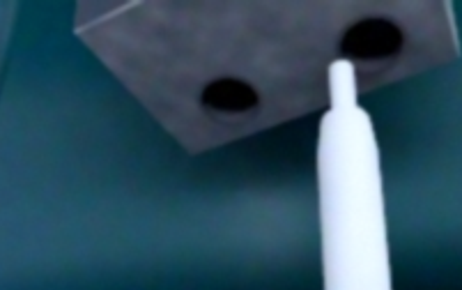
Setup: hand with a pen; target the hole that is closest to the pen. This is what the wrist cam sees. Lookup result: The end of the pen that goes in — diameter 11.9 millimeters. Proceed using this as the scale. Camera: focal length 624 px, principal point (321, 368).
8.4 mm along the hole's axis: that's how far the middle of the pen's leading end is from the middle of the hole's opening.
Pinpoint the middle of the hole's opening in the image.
(371, 46)
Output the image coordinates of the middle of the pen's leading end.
(341, 70)
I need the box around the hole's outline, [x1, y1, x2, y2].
[340, 18, 403, 71]
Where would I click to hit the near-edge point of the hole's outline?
(370, 18)
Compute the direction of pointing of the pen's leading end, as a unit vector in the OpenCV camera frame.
[-0.04, -0.94, 0.35]
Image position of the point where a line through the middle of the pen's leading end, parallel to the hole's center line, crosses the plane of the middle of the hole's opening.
(339, 40)
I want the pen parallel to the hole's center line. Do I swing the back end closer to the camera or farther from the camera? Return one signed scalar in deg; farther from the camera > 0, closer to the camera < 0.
-1.3
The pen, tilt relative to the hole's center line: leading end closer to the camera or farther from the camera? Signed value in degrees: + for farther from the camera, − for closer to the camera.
-1.3
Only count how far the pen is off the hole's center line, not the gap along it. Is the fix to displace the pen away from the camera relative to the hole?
Yes
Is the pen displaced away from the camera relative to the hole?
No
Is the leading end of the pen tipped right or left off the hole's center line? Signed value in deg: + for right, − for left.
0.0
